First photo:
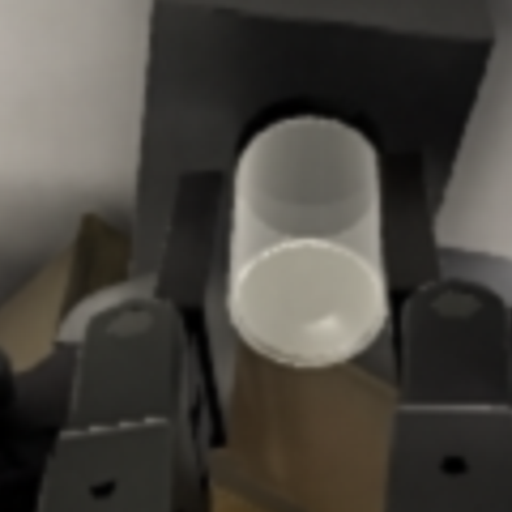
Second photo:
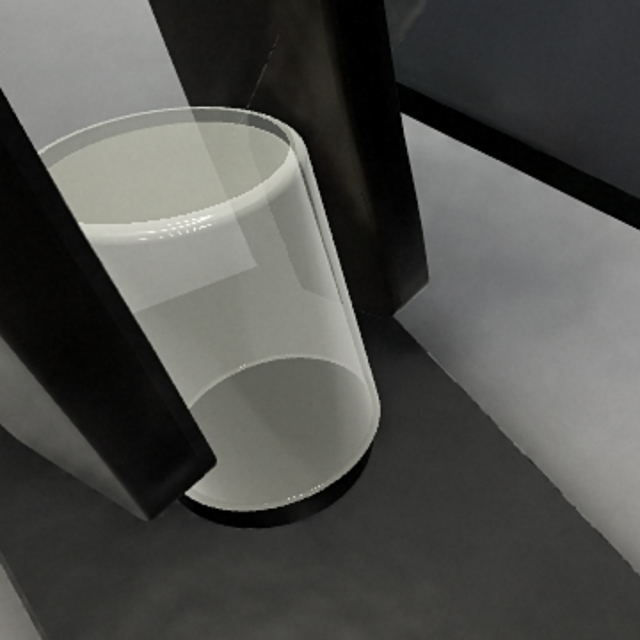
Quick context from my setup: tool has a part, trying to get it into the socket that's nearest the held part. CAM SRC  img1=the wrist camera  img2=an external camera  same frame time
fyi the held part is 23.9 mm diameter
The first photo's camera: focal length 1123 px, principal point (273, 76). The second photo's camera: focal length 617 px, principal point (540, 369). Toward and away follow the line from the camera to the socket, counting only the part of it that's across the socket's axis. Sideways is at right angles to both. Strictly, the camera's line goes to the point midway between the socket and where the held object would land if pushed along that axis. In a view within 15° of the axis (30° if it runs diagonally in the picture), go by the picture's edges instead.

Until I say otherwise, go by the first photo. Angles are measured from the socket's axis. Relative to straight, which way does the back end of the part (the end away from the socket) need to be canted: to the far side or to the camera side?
Far side
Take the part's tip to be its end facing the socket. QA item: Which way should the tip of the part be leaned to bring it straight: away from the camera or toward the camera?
The tip should be leaned 14° toward the camera.
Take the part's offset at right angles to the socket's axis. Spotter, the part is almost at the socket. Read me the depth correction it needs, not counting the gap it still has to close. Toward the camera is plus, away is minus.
+2 mm
